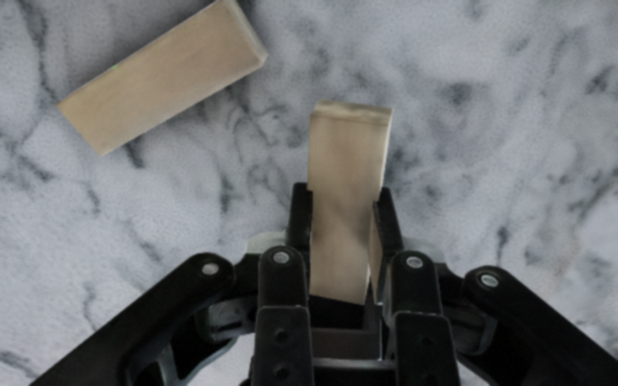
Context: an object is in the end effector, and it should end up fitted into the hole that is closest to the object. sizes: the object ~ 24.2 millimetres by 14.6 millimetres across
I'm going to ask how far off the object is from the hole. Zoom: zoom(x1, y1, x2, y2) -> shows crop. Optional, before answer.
zoom(210, 30, 530, 350)
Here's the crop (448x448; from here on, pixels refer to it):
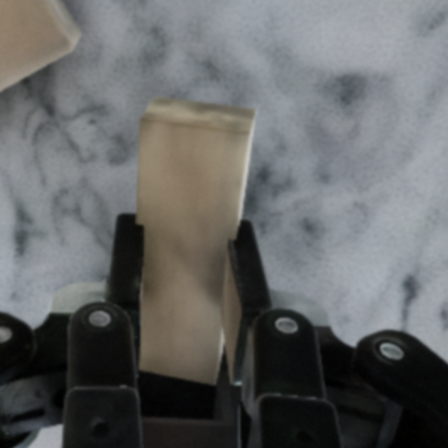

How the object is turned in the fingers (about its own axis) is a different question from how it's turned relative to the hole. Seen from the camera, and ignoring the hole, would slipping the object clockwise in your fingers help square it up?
No

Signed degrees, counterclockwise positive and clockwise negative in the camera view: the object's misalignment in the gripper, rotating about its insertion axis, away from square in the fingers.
-12.6°

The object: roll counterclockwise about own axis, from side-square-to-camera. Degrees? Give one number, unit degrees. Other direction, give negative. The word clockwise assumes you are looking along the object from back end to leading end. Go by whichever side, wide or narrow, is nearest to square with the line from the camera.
-7.6

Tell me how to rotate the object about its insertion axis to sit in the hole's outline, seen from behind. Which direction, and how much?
Counterclockwise, 11.8 degrees

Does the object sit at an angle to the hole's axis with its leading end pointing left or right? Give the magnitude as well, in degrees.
Left, 0.4°

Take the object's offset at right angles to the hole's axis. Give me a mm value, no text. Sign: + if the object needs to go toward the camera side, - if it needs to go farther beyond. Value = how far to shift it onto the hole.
10.7
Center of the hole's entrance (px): [172, 394]
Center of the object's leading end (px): [177, 359]
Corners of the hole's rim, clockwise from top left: [126, 370], [218, 374], [222, 420], [122, 415]
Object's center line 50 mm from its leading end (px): [190, 209]
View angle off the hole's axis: 43.6°
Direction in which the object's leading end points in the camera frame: [-0.03, 0.84, 0.54]
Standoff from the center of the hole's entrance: 2.9 mm
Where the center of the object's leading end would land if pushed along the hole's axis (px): [176, 367]
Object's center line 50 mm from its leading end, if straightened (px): [189, 209]
